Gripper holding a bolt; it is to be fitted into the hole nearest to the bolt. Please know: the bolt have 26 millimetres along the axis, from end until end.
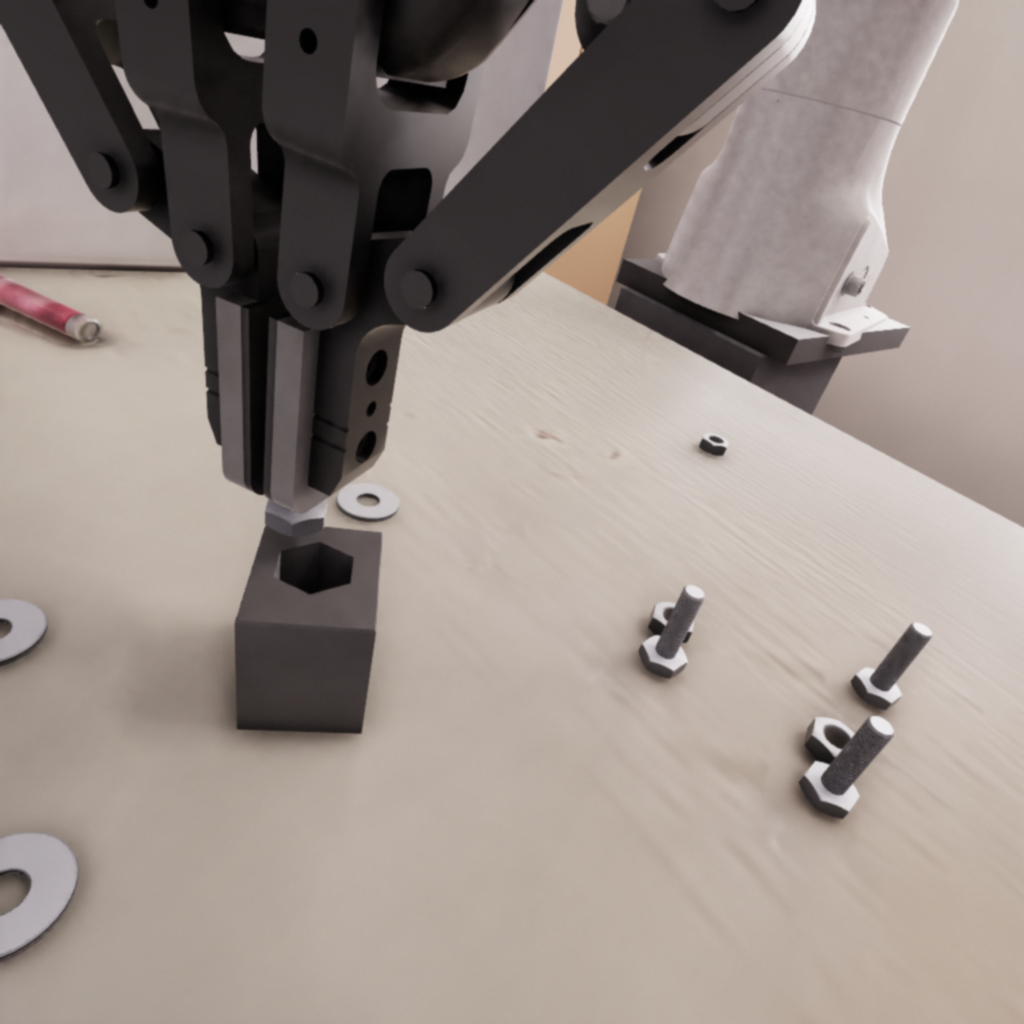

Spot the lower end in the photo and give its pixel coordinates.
(296, 519)
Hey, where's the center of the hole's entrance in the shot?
(315, 566)
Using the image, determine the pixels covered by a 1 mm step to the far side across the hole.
3.1
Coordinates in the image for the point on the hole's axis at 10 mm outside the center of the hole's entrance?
(317, 529)
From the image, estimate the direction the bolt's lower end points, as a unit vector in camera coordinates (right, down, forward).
[-0.22, 0.80, 0.57]
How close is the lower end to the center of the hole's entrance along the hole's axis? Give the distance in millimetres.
7.5 mm
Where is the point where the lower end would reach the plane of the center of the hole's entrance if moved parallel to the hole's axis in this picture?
(295, 546)
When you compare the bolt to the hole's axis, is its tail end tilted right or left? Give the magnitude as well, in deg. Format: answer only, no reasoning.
left, 0.2°
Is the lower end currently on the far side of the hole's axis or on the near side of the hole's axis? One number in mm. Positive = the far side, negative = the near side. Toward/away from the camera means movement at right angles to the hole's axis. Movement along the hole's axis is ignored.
6.5
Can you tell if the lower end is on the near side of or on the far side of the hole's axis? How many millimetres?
far side, 6.5 mm
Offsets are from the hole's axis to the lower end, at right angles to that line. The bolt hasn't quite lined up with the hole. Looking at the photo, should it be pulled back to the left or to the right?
It should be pulled back to the right.
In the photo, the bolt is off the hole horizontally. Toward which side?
The left side
